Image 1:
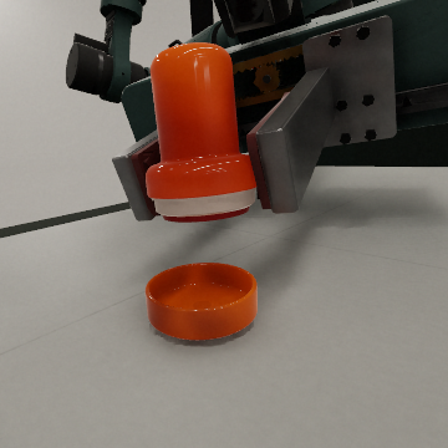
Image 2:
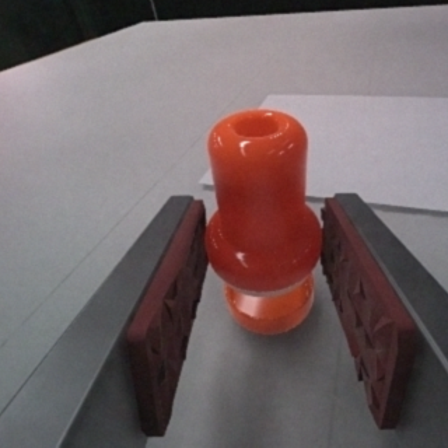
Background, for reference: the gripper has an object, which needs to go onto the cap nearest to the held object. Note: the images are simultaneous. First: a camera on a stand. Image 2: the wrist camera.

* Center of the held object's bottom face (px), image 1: (205, 212)
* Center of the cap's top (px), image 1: (200, 282)
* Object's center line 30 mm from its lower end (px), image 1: (192, 78)
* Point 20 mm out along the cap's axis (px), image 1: (194, 195)
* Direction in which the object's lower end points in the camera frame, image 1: [0.11, 0.98, 0.17]
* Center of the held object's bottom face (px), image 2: (265, 260)
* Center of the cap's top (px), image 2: (268, 279)
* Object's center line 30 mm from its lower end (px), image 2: (258, 152)
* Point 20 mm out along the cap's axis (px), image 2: (261, 228)
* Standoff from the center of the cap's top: 14.9 mm
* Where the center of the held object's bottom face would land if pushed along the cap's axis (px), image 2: (270, 297)
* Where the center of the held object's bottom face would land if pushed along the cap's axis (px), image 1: (209, 272)

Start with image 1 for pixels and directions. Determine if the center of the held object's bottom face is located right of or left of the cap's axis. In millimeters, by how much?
Right, 2.3 mm

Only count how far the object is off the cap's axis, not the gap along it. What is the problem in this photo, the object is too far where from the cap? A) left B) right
B

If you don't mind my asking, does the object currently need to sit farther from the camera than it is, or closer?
closer

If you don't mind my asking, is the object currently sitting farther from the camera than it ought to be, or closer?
farther

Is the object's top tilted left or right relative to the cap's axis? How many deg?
Left, 2°

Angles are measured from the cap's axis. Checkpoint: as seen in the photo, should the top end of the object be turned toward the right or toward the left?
right

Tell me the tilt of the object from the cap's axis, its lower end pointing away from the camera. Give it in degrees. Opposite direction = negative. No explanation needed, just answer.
-3

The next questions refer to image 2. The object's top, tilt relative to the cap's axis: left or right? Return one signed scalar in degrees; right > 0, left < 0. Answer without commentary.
+3

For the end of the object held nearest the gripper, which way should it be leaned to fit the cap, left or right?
left
